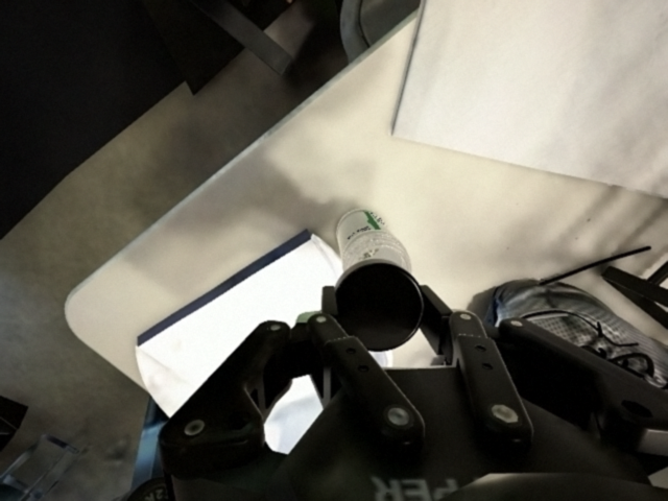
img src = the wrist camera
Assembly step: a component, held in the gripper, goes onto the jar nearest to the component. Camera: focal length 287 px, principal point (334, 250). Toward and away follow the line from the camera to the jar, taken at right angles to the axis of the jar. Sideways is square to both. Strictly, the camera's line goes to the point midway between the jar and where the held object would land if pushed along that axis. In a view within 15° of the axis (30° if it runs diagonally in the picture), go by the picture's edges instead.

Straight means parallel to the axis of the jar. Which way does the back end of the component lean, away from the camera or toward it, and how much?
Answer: Toward the camera, 11 degrees.
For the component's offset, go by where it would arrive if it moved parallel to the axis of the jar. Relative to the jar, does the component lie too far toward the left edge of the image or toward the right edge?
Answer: It lies too far toward the left edge.
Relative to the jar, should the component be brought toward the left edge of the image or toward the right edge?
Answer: It should be brought toward the right edge.
